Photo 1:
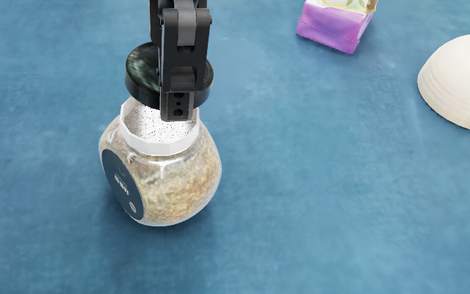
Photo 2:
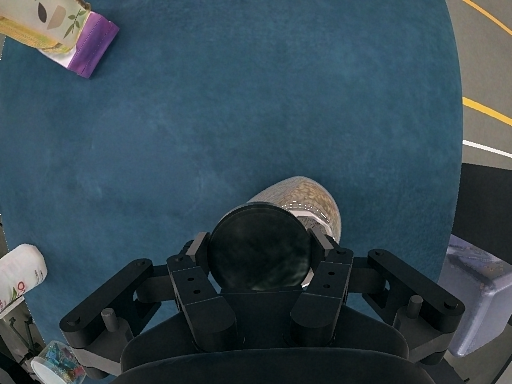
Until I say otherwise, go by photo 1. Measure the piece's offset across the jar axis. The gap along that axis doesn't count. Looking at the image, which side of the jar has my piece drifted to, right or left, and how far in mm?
Right, 5.4 mm

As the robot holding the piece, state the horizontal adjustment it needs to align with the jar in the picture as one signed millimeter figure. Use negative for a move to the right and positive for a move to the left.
+5.4 mm

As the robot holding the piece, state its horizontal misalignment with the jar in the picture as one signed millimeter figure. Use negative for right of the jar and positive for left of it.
-5.4 mm

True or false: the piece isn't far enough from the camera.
False

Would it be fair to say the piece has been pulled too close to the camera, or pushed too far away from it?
pushed

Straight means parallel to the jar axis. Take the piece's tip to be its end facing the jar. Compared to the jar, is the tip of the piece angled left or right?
Left.

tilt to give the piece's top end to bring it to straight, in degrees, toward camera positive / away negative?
+2°

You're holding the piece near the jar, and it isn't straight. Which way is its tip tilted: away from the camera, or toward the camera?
toward

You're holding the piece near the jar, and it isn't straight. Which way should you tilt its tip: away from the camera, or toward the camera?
away
